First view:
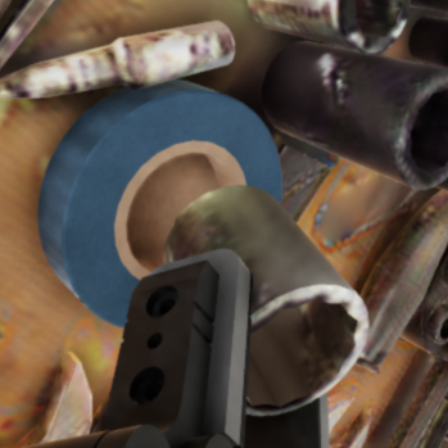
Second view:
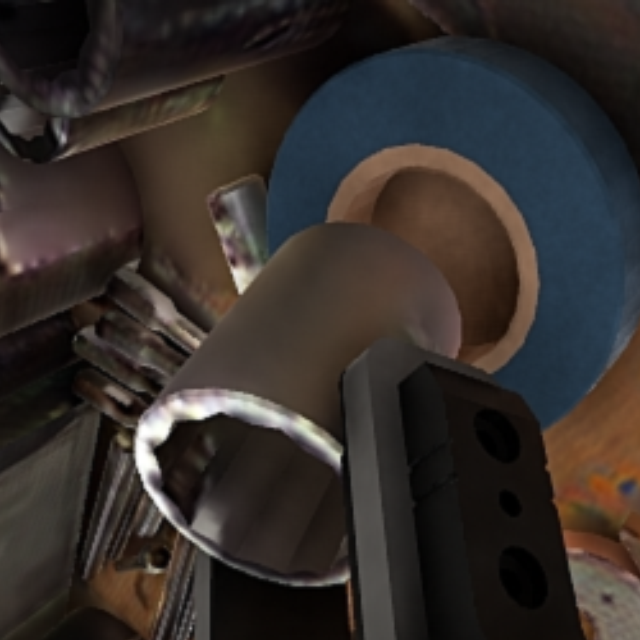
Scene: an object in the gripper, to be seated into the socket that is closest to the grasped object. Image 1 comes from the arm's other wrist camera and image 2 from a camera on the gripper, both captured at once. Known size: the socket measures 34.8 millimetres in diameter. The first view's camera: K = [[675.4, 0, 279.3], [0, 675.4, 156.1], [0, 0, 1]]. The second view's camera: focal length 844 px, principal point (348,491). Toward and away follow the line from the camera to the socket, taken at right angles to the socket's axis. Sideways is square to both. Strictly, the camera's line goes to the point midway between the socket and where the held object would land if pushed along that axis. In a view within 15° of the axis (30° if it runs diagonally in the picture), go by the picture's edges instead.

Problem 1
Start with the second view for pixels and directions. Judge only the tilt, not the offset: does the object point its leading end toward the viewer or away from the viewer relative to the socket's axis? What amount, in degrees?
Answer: Away, 3°
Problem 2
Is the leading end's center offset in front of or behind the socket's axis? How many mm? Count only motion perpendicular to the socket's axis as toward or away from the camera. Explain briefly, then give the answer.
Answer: The second view: leading end at (360,317), socket at (423,273)
The first view: leading end at (225,241), socket at (185,215)
Let g be the gap along the axis, d the offset away from the second view's camera, and s the offset downward in the second view
s ≈ 0.3 mm
In the second view it looks 11.6 mm out along the axis: 0.57 g + 0.82 d = 11.6
In the first view it looks 11.8 mm out along the axis: 0.63 g - 0.72 d - 0.3 s = 11.8
Solving: g = 19.5 mm, d = 0.6 mm
Answer: Behind, 0.6 mm
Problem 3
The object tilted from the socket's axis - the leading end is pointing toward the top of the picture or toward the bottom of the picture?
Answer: Up
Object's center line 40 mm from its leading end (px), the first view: (296,354)
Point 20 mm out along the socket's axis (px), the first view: (228,242)
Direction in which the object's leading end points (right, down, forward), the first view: [-0.42, -0.47, 0.78]
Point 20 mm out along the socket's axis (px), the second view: (359,315)
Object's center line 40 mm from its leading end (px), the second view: (256,498)
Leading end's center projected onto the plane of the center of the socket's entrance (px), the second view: (422,276)
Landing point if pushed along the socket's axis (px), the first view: (184,214)
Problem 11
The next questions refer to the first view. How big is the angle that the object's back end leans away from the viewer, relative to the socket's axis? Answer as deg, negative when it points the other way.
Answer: -4
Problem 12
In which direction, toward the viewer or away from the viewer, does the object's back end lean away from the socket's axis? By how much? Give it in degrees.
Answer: Toward, 4°
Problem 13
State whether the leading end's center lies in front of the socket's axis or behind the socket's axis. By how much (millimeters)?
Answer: In front, 0.6 mm
